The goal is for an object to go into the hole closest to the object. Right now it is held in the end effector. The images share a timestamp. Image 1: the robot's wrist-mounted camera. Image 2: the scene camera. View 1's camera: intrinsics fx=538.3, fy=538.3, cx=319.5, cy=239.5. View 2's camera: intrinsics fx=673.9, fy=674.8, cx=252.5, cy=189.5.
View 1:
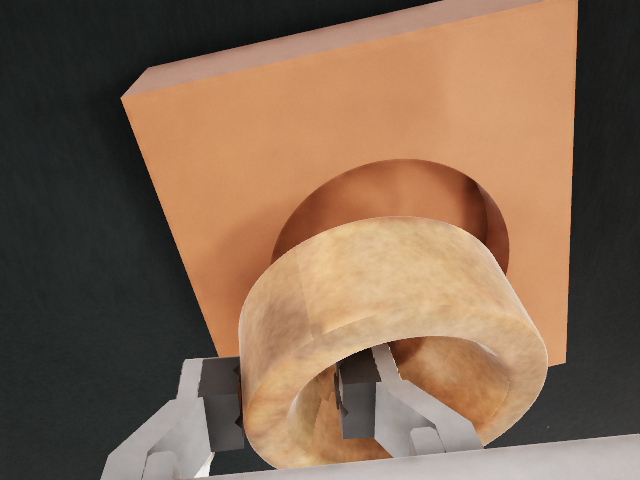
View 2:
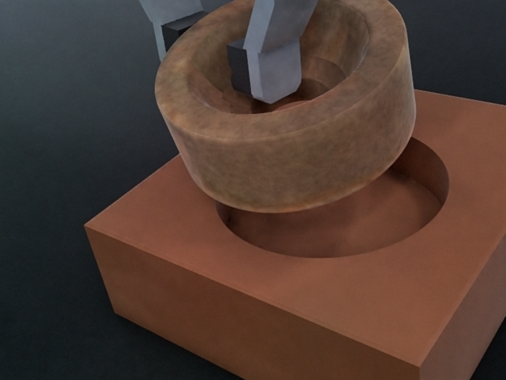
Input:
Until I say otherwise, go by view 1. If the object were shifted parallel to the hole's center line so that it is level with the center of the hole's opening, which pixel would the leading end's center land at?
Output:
(360, 282)

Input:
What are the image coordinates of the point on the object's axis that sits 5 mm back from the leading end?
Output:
(375, 330)

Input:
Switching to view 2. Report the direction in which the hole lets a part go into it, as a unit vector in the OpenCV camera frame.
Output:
[0.14, 0.81, 0.56]

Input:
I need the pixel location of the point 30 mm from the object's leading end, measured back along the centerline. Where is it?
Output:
(275, 53)

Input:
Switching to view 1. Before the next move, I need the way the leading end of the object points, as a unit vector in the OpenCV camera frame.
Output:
[-0.16, -0.65, 0.75]

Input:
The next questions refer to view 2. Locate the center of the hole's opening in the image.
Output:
(328, 181)

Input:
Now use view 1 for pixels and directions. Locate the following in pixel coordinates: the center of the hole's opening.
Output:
(391, 274)

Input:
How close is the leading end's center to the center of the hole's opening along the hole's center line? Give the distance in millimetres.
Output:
19 mm

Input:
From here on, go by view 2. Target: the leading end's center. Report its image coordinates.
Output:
(296, 127)

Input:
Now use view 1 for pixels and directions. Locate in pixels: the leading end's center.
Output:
(371, 317)

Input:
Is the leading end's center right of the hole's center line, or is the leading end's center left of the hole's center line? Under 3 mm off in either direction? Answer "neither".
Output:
left

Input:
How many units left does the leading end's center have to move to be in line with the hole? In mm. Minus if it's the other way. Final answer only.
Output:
-10

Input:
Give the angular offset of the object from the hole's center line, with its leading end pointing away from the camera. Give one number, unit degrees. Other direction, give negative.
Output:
-13

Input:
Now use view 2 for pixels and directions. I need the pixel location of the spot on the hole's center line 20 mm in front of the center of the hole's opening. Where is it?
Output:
(324, 130)

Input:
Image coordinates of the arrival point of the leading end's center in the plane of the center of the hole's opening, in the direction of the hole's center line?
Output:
(302, 174)

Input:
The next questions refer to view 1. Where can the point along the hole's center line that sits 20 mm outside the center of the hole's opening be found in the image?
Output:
(406, 310)
